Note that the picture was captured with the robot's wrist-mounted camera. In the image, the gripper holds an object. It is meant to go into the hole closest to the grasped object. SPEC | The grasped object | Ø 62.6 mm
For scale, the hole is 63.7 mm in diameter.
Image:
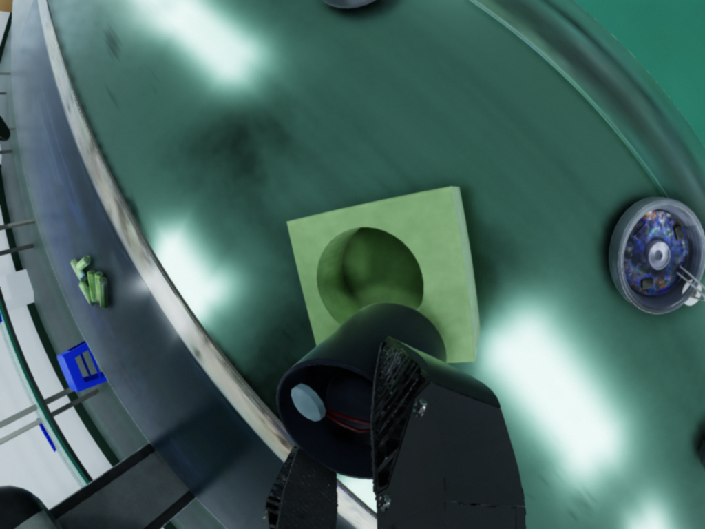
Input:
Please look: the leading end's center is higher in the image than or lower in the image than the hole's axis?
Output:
lower
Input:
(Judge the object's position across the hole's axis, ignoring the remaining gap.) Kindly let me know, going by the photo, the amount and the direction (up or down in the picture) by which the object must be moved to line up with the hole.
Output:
Up, 37.6 mm
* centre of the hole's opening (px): [367, 284]
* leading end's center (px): [393, 352]
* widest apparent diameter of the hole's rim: 114 px
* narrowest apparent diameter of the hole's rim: 102 px
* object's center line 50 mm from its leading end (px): [358, 402]
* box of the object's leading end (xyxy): [343, 301, 446, 397]
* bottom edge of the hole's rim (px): [366, 336]
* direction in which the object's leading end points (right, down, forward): [0.40, -0.22, 0.89]
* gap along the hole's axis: 2.8 mm
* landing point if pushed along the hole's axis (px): [394, 350]
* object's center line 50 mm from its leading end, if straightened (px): [359, 401]
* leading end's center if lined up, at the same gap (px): [365, 286]
